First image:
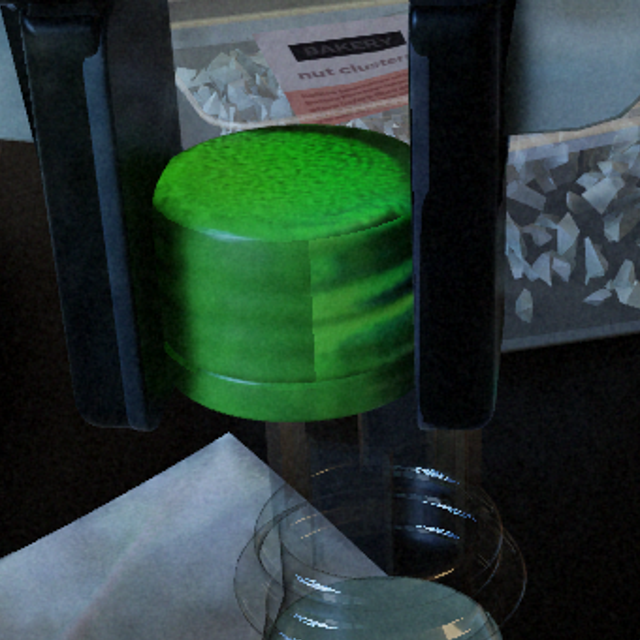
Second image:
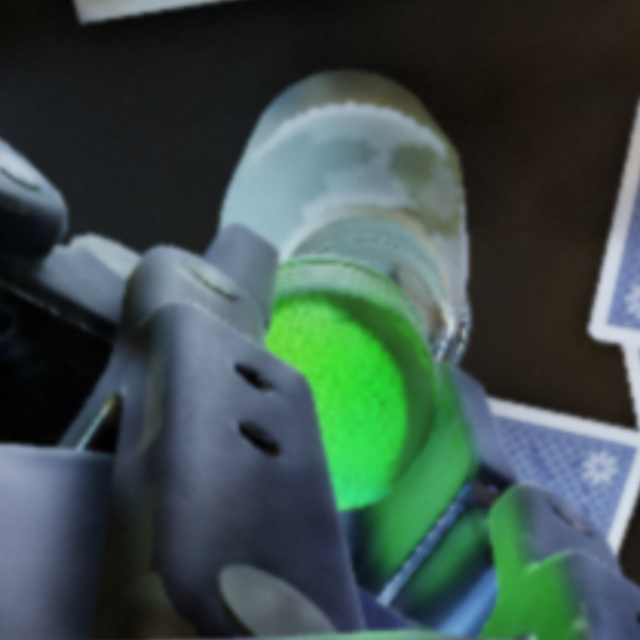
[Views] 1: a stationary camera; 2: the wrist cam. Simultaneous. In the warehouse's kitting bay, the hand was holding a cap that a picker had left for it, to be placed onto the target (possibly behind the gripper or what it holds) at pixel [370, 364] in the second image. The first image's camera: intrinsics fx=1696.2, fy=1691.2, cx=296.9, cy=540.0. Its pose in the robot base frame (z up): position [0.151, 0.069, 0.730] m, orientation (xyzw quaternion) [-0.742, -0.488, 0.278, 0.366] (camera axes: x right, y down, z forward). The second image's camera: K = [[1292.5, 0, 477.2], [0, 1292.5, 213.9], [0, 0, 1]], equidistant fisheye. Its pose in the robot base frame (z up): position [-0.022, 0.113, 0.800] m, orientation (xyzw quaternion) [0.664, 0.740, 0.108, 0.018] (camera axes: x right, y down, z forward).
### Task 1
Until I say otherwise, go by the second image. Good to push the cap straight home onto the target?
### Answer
No. Shift the cap 5.9 mm to the right and 2.6 mm further from the camera. Then guide it straight on.
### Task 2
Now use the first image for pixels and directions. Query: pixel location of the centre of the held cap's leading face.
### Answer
(301, 352)
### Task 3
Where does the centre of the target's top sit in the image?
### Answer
(373, 398)
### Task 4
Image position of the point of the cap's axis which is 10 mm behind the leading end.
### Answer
(296, 253)
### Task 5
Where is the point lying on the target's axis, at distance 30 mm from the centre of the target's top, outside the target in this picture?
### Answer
(362, 91)
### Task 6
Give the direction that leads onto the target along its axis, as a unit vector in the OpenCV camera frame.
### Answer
[0.06, 0.81, 0.58]
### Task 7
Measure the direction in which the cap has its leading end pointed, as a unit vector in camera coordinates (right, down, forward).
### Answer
[0.05, 0.82, 0.57]
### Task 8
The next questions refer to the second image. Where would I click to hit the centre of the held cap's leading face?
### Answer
(320, 360)
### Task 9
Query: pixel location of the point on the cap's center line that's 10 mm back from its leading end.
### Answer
(321, 386)
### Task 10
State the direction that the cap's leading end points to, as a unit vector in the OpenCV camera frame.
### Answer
[-0.13, -0.17, 0.98]
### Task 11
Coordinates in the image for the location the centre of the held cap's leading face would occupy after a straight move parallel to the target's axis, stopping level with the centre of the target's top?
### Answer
(320, 346)
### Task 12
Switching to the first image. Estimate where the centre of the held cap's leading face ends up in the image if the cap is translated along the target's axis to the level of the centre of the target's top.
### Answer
(305, 406)
